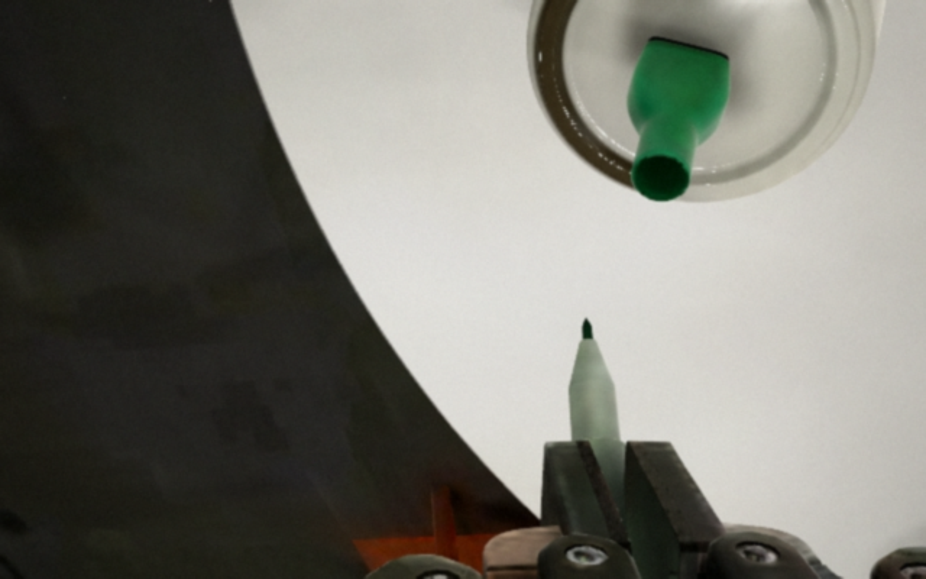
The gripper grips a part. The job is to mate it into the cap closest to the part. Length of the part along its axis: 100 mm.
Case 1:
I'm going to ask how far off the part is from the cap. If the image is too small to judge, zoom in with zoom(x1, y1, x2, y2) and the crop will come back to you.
zoom(350, 80, 750, 480)
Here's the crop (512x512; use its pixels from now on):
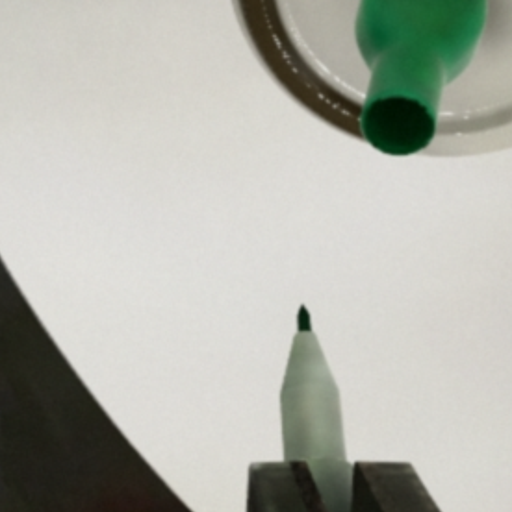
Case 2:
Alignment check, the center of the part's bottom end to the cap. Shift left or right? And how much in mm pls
Right, 7.3 mm
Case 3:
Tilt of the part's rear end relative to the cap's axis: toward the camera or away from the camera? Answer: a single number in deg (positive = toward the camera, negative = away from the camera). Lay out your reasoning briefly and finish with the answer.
If it were straight, the part would be seen about 41° from end-on
It's seen about 65° from end-on
Its rear end leans 65 - 41 = 24° away from the camera, so its leading end points toward the camera
=> -24
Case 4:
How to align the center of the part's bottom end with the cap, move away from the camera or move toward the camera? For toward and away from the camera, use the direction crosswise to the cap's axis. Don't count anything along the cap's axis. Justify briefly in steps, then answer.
Leading end at [302, 302], cap at [397, 125]
Gap along the axis ≈ 18.1 mm
Pushed straight in, it lands at [321, 227]
Its miss has a component of 116.2 px away from the camera
Scale that way ≈ 5.55 px/mm
Offset = 116.2 / 5.55 = 20.9 mm
=> Toward
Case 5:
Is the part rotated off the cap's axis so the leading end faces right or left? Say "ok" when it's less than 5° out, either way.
Left
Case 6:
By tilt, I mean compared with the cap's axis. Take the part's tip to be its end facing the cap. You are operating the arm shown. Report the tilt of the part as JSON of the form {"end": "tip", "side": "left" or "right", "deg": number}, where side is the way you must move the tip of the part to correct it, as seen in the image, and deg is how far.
{"end": "tip", "side": "right", "deg": 17}
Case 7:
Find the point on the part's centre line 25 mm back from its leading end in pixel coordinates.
[316, 470]
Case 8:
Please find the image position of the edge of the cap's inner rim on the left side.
[365, 118]
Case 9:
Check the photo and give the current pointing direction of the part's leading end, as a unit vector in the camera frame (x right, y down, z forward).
[-0.02, -0.89, 0.45]
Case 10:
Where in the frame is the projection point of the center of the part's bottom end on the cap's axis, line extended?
[382, 198]
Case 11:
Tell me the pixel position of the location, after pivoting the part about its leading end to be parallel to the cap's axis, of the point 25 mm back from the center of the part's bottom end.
[270, 424]
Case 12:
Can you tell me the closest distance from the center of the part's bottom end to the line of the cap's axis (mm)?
22.2 mm
